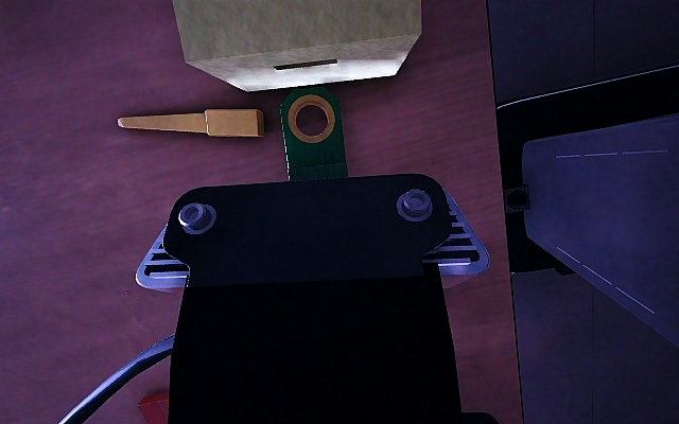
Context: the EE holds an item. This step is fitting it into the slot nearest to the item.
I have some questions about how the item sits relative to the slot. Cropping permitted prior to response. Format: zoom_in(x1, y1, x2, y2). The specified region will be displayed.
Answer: zoom_in(230, 20, 400, 190)
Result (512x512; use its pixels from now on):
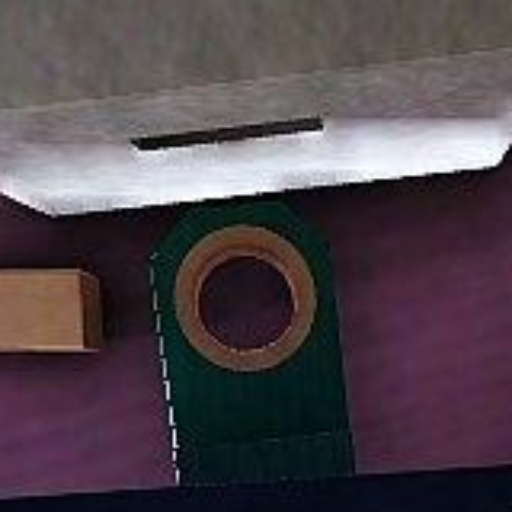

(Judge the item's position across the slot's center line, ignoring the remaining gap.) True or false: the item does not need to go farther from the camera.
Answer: True

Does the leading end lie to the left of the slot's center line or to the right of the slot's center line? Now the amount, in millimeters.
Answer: 0 mm

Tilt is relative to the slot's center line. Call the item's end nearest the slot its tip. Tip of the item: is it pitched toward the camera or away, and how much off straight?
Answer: Away, 7°

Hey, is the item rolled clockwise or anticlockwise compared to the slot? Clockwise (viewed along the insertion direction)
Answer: Clockwise

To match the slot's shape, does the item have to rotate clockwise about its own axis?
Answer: No
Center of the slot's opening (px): (228, 134)
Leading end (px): (234, 211)
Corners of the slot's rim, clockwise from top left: (128, 139), (322, 116), (325, 129), (140, 151)
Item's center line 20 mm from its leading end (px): (250, 341)
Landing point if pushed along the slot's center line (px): (226, 140)
